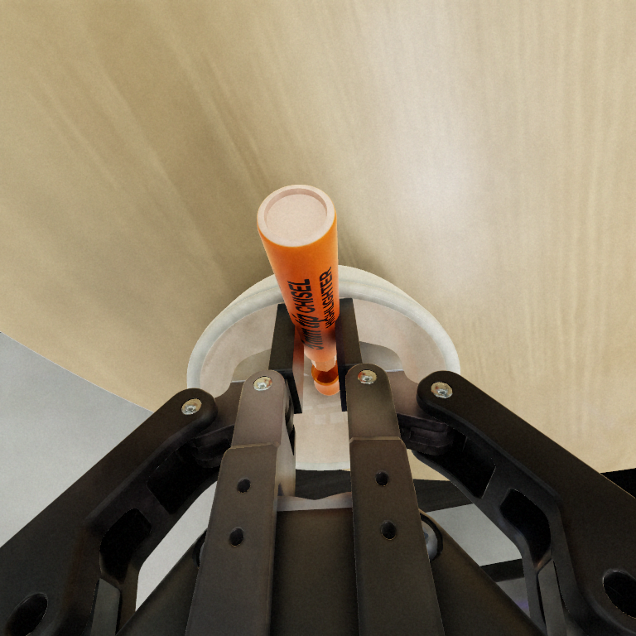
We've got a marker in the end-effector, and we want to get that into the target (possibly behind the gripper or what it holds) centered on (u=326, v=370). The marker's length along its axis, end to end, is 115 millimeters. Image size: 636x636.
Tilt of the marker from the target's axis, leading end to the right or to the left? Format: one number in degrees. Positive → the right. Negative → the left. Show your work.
Leading end at (324, 359)
50 mm back along its center line: (317, 325)
If it were straight, that would be at (316, 325)
The difference has a component of 0.9 px to the right
At about 2.49 px/mm, that's 0.9 / 2.49 = 0.4 mm
Its rear end leans asin(0.4 / 50) = 0° that way
=> 0
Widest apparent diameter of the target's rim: 26 px
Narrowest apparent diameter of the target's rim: 25 px
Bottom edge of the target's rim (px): (326, 383)
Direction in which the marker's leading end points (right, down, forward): [0.07, 0.39, 0.92]
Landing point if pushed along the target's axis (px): (325, 367)
